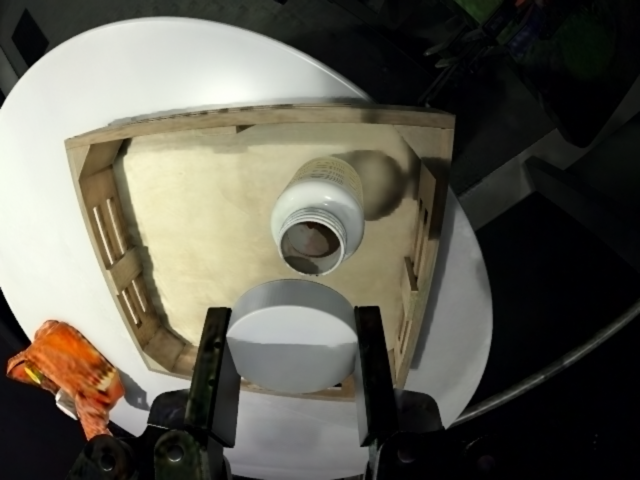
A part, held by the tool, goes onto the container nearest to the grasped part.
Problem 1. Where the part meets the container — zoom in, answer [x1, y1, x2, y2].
[150, 120, 440, 410]
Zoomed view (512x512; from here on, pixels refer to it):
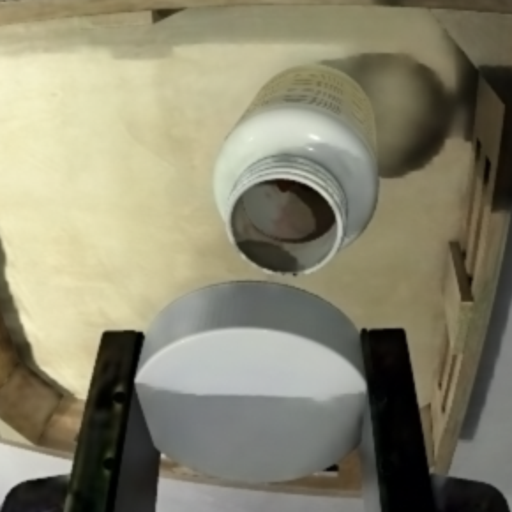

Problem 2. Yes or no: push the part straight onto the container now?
No. Tilt the part's tail end 8° left, pivoting on its leading end. Move the part 0.19 cm left and 1.23 cm farther from the camera. Then guide it straight on.

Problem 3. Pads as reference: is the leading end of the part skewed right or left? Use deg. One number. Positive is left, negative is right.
0

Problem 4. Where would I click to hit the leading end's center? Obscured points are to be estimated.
(253, 370)

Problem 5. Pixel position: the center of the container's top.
(282, 227)

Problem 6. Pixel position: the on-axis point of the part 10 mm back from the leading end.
(251, 413)

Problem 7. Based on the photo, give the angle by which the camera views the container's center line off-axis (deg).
31°

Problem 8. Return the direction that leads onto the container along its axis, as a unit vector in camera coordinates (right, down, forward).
[0.11, -0.47, 0.88]

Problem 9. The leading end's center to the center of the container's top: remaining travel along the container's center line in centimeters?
7.02 cm

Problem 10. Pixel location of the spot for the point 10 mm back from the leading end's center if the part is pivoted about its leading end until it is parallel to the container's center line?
(243, 412)

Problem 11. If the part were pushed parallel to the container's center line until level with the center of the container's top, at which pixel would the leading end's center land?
(298, 193)
